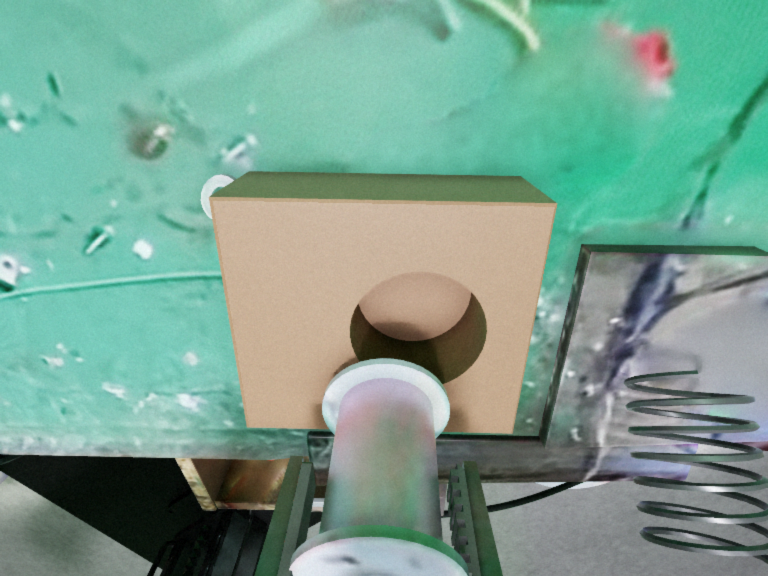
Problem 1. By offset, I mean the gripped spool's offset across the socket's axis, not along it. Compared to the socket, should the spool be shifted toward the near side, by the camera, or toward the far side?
Toward the near side, 25.1 mm.

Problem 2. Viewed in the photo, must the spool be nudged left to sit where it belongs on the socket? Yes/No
No

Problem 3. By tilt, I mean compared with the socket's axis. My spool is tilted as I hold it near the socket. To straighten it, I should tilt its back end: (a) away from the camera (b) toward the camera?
b
